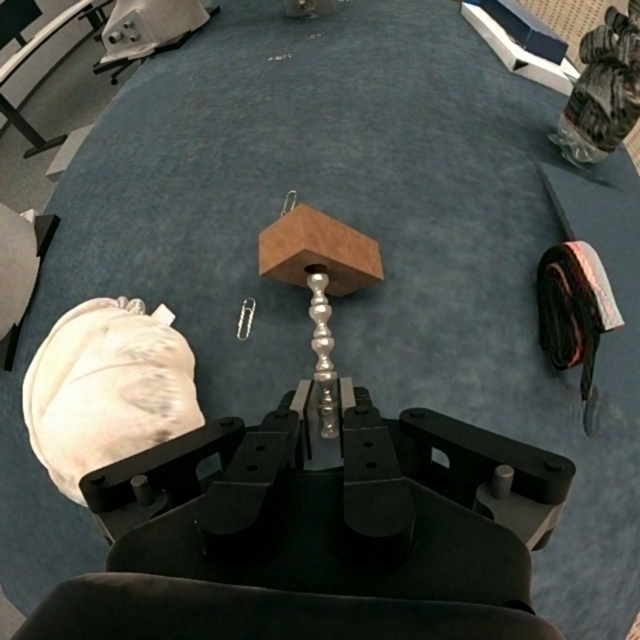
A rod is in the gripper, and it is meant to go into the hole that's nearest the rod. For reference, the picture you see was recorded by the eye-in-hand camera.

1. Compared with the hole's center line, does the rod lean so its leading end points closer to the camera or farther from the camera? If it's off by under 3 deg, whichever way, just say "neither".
Closer
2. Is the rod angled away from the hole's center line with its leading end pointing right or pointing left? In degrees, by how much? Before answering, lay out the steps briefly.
Leading end at (317, 276)
50 mm back along its center line: (325, 376)
If it were straight, that would be at (326, 375)
The difference has a component of 0.7 px left
At about 2.12 px/mm, that's 0.7 / 2.12 = 0.3 mm
Its tail end leans asin(0.3 / 50) = 0° that way
=> 0 deg
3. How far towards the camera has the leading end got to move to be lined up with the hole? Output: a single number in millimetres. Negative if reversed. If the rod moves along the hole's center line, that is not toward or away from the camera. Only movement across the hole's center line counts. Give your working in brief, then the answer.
Leading end at (317, 276), hole at (315, 268)
Gap along the axis ≈ 2.3 mm
Pushed straight in, it lands at (317, 271)
Its miss has a component of 3.2 px farther from the camera
Scale that way ≈ 0.83 px/mm
Offset = 3.2 / 0.83 = 3.9 mm
=> 3.9
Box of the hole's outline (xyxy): [303, 263, 327, 273]
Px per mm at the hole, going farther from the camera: 0.8
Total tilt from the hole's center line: 5 deg
